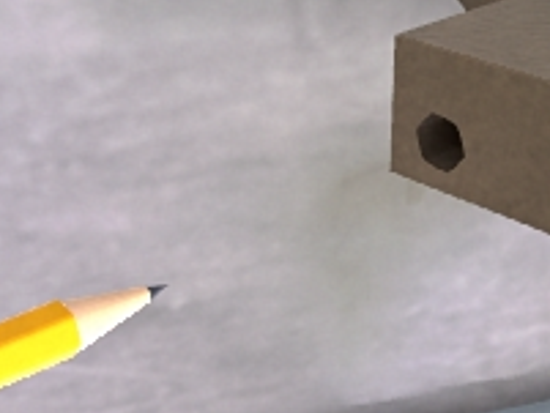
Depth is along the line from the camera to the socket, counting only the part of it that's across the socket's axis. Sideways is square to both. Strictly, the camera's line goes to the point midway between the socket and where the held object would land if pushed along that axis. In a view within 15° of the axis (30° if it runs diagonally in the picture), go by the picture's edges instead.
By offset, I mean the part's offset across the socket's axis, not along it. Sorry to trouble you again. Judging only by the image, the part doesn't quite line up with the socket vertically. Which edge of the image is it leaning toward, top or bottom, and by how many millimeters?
Bottom, 3.7 mm
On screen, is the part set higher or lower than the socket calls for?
lower
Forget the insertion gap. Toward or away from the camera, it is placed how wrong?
Too far away from the camera
